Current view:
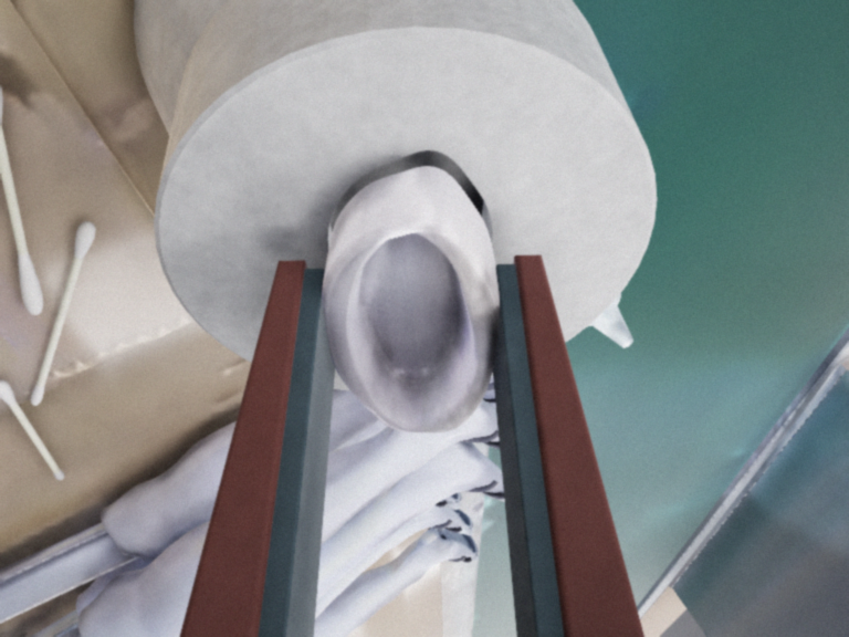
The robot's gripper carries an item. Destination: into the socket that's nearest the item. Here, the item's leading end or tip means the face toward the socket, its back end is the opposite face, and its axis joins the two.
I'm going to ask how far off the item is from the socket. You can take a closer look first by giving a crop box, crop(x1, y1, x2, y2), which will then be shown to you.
crop(260, 50, 650, 440)
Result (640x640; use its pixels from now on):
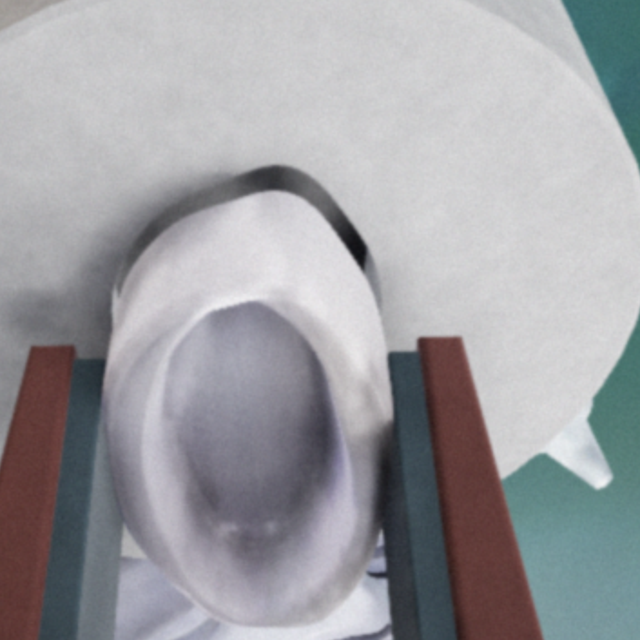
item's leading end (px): (250, 370)
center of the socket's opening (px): (249, 345)
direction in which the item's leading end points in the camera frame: [-0.01, -0.75, 0.66]
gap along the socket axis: 5.7 mm
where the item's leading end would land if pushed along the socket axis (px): (245, 332)
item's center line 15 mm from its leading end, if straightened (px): (262, 482)

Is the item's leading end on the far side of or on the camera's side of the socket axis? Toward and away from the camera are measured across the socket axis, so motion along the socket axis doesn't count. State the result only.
camera's side

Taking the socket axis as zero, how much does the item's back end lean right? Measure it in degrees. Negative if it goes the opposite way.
-5

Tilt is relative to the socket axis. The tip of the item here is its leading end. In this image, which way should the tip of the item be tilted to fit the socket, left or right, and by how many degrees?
Left, 5 degrees

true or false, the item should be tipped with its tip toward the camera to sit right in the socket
true
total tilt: 5 degrees
